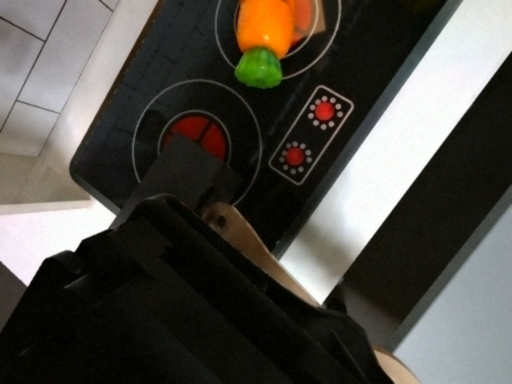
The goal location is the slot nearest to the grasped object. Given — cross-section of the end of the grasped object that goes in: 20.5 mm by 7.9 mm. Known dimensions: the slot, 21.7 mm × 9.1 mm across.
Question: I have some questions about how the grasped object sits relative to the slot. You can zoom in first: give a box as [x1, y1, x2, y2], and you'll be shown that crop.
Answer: [160, 170, 310, 320]
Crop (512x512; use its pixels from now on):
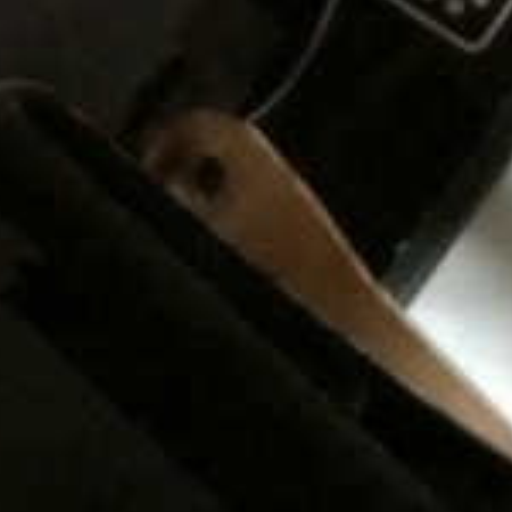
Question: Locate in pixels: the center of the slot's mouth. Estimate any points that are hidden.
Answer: (144, 114)
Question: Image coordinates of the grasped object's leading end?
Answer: (168, 130)
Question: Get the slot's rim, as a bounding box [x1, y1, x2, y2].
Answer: [95, 55, 190, 168]
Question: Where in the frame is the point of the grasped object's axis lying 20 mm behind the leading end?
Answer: (250, 221)
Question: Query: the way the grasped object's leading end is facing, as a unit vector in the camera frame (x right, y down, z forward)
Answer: [-0.68, -0.70, 0.22]
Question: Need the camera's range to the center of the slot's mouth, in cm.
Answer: 16.1 cm
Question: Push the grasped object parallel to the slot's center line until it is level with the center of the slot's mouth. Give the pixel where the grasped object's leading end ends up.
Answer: (144, 112)
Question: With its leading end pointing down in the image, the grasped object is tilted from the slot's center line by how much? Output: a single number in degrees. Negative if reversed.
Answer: -11
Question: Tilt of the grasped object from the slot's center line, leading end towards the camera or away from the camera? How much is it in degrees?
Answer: 1 deg away
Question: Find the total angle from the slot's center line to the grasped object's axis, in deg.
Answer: 11
